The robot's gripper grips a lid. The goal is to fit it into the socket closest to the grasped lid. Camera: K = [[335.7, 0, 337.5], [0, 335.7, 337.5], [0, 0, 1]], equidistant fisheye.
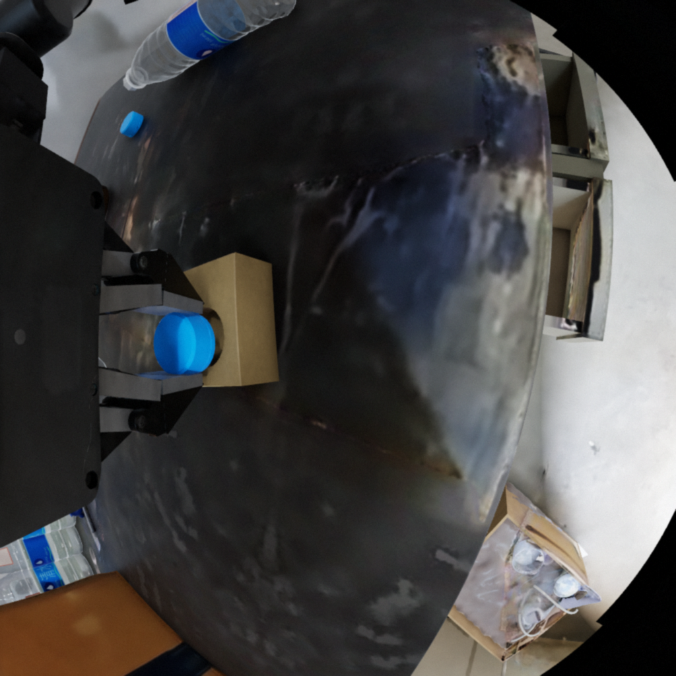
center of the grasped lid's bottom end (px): [193, 343]
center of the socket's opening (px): [203, 337]
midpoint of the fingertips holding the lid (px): [178, 343]
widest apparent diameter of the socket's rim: 61 px
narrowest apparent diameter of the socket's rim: 38 px
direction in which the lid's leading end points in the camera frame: [0.31, 0.01, 0.95]
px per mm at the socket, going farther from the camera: 1.2

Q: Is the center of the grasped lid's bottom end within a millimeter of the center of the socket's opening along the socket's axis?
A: no
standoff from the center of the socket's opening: 6.9 mm
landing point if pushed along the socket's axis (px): [203, 343]
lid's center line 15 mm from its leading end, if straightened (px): [169, 343]

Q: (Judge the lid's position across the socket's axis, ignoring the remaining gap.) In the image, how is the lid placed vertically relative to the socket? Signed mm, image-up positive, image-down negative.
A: -3.0 mm

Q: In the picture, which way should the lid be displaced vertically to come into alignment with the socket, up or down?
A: Up

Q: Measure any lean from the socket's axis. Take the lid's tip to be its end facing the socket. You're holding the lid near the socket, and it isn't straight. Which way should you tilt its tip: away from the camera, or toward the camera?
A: toward

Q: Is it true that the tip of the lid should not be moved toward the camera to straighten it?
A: No
